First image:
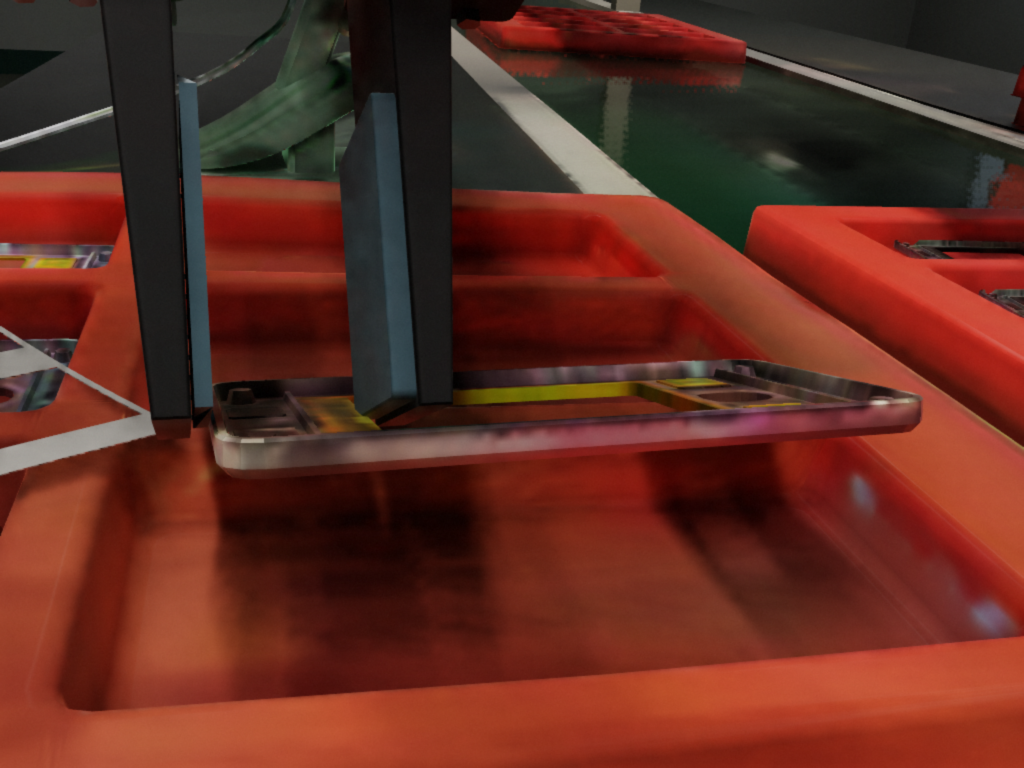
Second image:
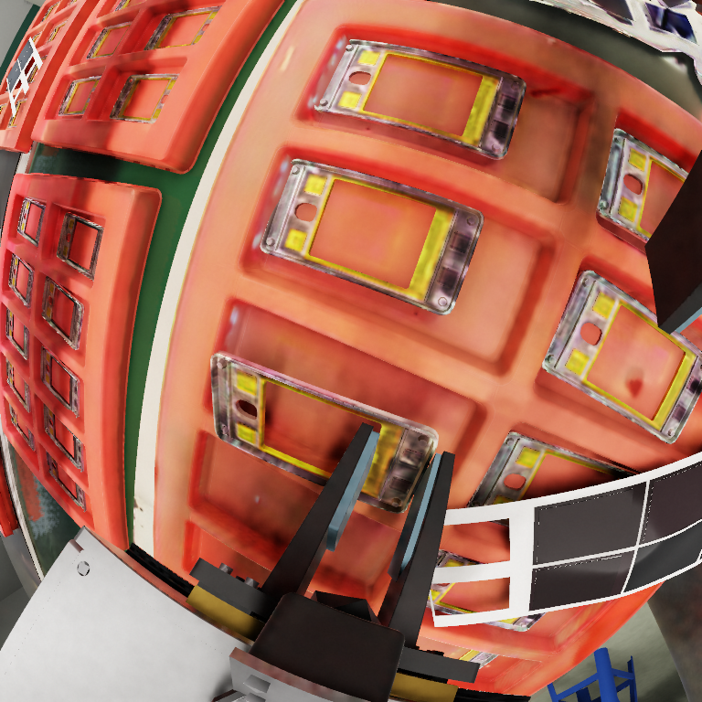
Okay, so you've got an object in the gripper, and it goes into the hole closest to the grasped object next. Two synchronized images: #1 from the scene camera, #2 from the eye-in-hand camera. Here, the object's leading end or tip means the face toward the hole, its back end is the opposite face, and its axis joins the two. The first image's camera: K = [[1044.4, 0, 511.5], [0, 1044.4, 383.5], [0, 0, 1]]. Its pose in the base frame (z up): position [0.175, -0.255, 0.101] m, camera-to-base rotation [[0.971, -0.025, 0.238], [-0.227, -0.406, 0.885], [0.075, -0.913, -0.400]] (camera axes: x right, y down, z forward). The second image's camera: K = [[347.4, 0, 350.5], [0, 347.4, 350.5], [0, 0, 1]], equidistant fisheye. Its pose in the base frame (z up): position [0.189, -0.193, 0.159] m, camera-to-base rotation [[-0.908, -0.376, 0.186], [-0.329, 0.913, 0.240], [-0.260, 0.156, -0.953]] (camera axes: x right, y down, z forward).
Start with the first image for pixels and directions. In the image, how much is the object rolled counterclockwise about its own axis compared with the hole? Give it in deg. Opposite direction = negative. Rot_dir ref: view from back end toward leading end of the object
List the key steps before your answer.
Across its leading end, its midline runs from [210, 442] to [831, 404]
Matched to the hole, that would run from [210, 436] to [847, 409]
So it's rolled about 5° counterclockwise
Answer: 5
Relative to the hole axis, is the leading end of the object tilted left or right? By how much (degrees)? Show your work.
Leading end at [550, 422]
10 mm back along its center line: [551, 353]
If it were straight, that would be at [557, 358]
The difference has a component of 6.6 px left
At about 6.99 px/mm, that's 6.6 / 6.99 = 0.9 mm
Its back end leans asin(0.9 / 10) = 5° that way, so its leading end points right
Answer: 5° right
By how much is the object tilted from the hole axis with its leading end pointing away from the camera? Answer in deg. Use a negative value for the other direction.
-15
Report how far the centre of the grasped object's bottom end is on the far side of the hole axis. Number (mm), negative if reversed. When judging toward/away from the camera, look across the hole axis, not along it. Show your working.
The first image: leading end at [550, 422], hole at [543, 528]
The second image: leading end at [311, 433], hole at [328, 412]
Let g be the gap along the axis, d the offset away from the first image's camera, and s the offset to the right in the first image
s ≈ -0.5 mm
In the first image it looks 15.4 mm out along the axis: 0.85 g + 0.52 d = 15.4
In the second image it looks 11.0 mm out along the axis: 0.45 g + 0.89 d + 0.08 s = 11.0
Solving: g = 15.2 mm, d = 4.7 mm
Answer: 4.7
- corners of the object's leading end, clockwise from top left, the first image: [204, 412], [751, 384], [938, 432], [218, 484]
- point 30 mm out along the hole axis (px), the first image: [562, 338]
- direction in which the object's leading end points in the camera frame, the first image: [0.00, 0.99, 0.14]
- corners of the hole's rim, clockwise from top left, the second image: [232, 293], [494, 407], [427, 523], [203, 410]
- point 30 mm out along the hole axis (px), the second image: [302, 438]
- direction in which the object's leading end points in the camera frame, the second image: [0.33, -0.41, 0.85]
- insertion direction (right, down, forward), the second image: [0.26, -0.16, 0.95]
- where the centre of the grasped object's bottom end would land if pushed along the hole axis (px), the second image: [323, 420]
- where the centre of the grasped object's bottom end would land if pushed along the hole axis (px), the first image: [541, 511]
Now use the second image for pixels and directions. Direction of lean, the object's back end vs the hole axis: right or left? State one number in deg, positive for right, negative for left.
-5
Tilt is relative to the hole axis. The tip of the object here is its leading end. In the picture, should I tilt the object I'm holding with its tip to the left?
Yes
